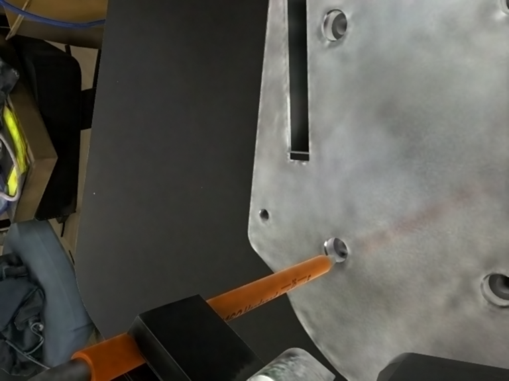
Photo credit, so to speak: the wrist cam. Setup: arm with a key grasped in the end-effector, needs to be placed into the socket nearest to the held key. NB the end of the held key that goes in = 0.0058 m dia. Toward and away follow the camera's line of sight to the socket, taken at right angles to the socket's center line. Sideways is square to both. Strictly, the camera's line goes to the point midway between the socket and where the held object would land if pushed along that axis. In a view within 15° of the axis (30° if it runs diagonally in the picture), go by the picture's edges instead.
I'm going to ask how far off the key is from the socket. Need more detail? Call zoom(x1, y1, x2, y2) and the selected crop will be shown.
zoom(280, 210, 380, 310)
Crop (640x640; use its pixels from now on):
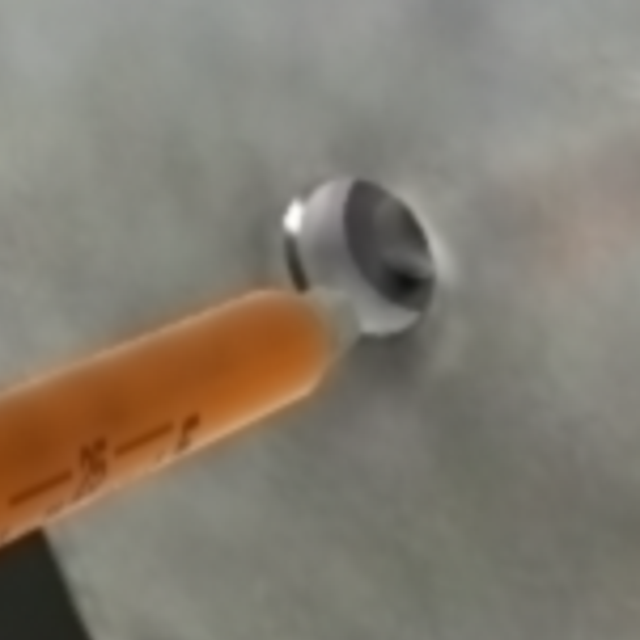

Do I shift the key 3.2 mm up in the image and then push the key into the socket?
Not yet. Swing the key's rear end 18° away from the camera, pivoting on its leading end. Then make that move, and push it straight in.
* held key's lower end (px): (333, 319)
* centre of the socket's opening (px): (358, 258)
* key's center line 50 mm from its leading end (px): (32, 454)
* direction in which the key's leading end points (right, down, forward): [0.49, -0.02, 0.87]
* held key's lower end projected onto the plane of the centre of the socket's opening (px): (360, 306)
